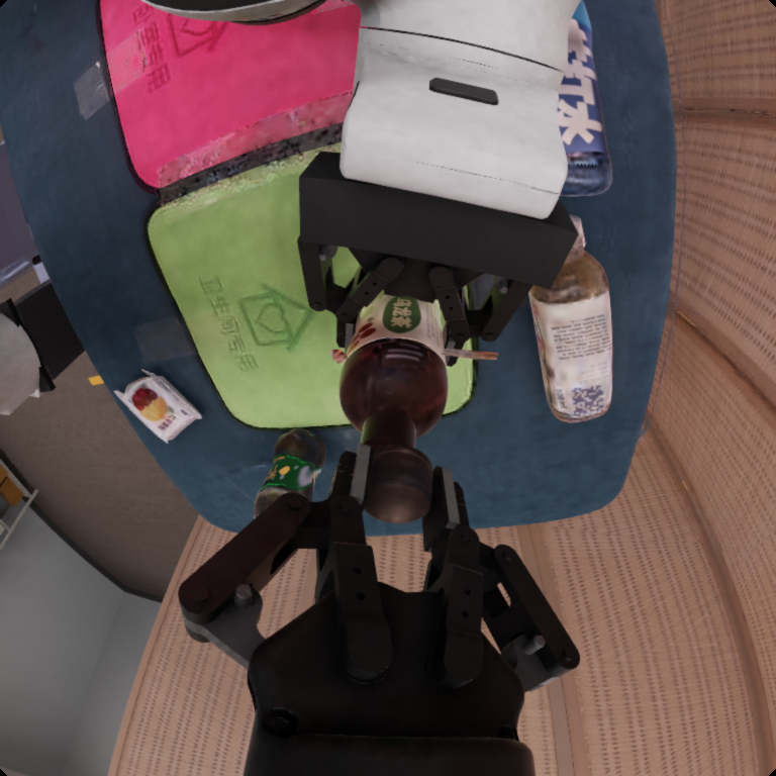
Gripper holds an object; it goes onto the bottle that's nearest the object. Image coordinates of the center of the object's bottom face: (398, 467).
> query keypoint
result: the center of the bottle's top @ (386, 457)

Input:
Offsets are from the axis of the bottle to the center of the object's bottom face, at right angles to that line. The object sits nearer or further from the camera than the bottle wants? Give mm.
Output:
Further, 2.4 mm.
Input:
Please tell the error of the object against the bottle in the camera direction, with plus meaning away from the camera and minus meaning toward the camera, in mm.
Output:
+2.4 mm
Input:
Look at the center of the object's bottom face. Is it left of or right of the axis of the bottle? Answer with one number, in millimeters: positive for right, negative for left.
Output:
6.5
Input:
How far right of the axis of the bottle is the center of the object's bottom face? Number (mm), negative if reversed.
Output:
6.5
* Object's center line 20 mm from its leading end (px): (395, 500)
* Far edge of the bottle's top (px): (385, 475)
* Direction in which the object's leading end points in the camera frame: [0.09, -0.60, 0.80]
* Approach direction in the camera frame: [0.08, -0.60, 0.80]
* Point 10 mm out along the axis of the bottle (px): (384, 473)
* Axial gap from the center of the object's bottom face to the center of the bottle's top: 3.7 mm
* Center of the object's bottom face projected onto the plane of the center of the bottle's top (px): (399, 461)
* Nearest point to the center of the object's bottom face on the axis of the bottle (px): (385, 463)
